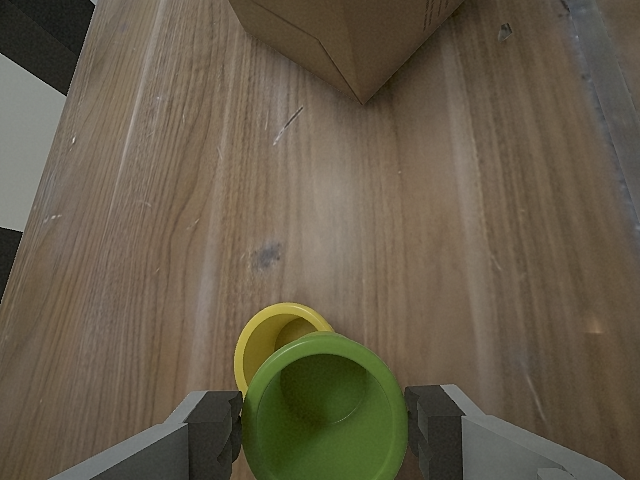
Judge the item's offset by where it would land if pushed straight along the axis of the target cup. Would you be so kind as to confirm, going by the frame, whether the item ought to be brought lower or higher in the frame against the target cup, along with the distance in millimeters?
Higher, 4.4 mm

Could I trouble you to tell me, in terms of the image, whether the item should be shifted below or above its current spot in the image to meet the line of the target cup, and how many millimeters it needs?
Above, 4.4 mm

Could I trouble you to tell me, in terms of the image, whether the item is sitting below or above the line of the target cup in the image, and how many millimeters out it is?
Below, 4.4 mm

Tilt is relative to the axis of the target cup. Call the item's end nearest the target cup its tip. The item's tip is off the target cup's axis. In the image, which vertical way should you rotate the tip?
Down

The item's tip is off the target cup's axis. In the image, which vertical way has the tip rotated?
Up

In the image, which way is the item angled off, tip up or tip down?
Tip up

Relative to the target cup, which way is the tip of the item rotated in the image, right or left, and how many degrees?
Left, 14 degrees

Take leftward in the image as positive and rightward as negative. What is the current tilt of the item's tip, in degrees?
14°

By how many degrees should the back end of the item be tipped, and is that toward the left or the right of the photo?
14°, toward the left.

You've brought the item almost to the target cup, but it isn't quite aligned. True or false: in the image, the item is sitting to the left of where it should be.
False
